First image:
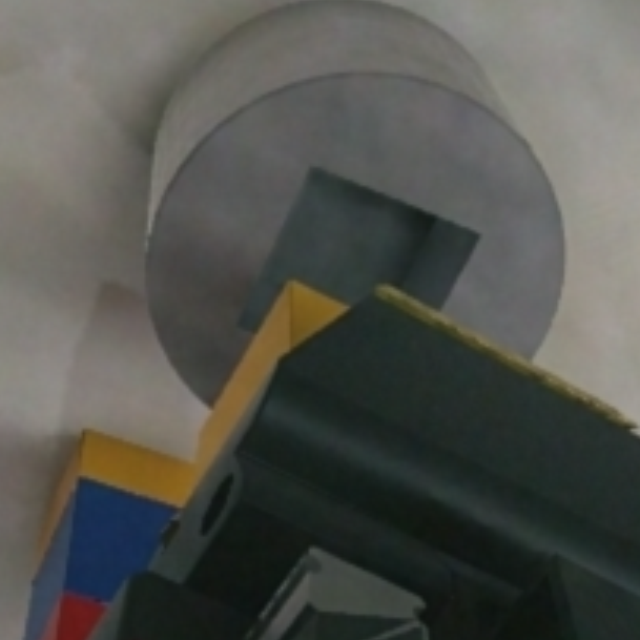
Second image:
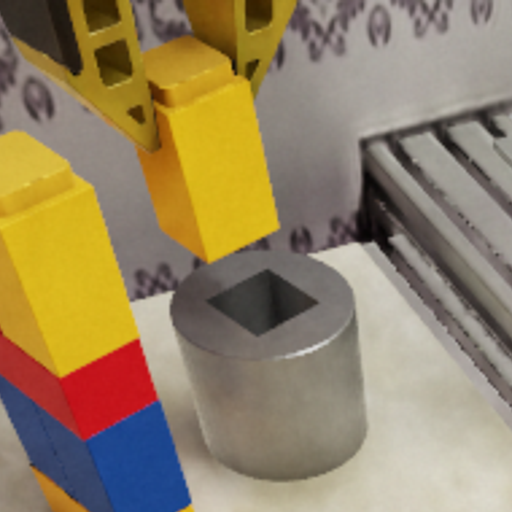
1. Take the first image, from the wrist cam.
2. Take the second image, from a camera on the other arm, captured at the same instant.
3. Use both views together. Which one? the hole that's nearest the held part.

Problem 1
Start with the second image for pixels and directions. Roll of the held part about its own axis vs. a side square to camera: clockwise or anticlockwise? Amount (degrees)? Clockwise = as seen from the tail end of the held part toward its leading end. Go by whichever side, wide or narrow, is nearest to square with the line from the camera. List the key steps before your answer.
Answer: Across its leading end, its midline runs from (183, 246) to (255, 212)
Square to the camera, that would run from (177, 237) to (262, 221)
So it's rolled about 26° anticlockwise
Answer: anticlockwise, 26 deg
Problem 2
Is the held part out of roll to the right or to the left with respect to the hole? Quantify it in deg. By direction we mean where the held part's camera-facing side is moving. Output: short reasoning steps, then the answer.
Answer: Across its leading end, its midline runs from (183, 246) to (255, 212)
Matched to the hole, that would run from (185, 248) to (253, 211)
So it's rolled about 4° to the left
Answer: left, 4 deg
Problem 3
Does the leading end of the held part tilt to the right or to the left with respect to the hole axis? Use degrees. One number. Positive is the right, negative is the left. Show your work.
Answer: Leading end at (220, 229)
30 mm back along its center line: (190, 116)
If it were straight, that would be at (195, 117)
The difference has a component of 4.9 px to the left
At about 3.03 px/mm, that's 4.9 / 3.03 = 1.6 mm
Its tail end leans asin(1.6 / 30) = 3° that way, so its leading end points to the right
Answer: 3
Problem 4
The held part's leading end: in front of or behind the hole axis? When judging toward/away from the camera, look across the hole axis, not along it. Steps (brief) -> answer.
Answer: The second image: leading end at (220, 229), hole at (262, 301)
The first image: leading end at (330, 399), hole at (357, 280)
Let g be the gap along the axis, d the offset away from the second image's camera, and s the offset to the right in the second image
s ≈ -10.4 mm
In the second image it looks 21.0 mm out along the axis: 0.89 g + 0.45 d + 0.01 s = 21.0
In the first image it looks 17.4 mm out along the axis: 0.44 g - 0.84 d - 0.3 s = 17.4
Solving: g = 25.5 mm, d = -3.6 mm
Answer: in front
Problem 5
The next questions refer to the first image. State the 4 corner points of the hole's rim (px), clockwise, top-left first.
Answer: (310, 164), (482, 234), (399, 386), (235, 326)
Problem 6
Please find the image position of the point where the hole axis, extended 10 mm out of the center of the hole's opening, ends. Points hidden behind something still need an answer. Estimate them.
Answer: (363, 306)
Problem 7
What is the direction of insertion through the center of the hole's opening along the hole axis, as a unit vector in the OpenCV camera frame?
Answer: [-0.08, -0.52, 0.85]
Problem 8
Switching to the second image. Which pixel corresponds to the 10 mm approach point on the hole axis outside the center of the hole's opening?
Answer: (256, 271)
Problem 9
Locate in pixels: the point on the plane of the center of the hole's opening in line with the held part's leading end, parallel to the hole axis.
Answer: (237, 310)
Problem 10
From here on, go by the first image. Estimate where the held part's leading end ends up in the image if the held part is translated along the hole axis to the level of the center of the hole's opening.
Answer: (318, 326)
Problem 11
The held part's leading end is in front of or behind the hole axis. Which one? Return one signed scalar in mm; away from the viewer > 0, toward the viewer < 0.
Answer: 7.2
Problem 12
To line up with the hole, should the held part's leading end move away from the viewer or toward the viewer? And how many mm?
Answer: toward, 7.2 mm
